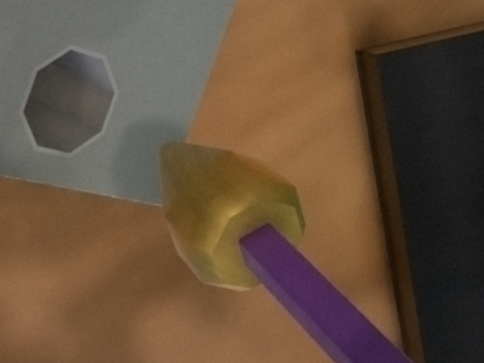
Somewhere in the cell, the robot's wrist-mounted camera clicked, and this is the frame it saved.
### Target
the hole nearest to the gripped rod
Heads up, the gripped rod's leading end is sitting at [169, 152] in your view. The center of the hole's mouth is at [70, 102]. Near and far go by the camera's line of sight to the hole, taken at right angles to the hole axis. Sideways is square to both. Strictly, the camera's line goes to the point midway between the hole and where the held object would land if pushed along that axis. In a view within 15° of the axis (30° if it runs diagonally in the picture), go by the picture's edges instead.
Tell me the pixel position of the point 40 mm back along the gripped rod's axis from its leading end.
[356, 346]
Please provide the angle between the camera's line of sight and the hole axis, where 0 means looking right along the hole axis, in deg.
38 degrees
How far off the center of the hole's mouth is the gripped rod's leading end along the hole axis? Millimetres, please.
20.8 mm
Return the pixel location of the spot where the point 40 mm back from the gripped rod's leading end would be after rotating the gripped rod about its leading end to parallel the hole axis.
[438, 286]
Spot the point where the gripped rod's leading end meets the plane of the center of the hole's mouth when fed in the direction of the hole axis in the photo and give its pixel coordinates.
[72, 104]
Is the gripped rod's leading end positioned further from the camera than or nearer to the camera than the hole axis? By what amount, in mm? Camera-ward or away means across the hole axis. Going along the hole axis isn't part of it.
further, 0.5 mm
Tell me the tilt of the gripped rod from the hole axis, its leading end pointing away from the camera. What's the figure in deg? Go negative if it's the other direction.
9
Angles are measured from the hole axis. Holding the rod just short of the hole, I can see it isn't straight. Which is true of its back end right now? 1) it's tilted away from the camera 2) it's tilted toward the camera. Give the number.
2
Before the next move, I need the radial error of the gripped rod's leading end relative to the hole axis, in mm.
0.5 mm
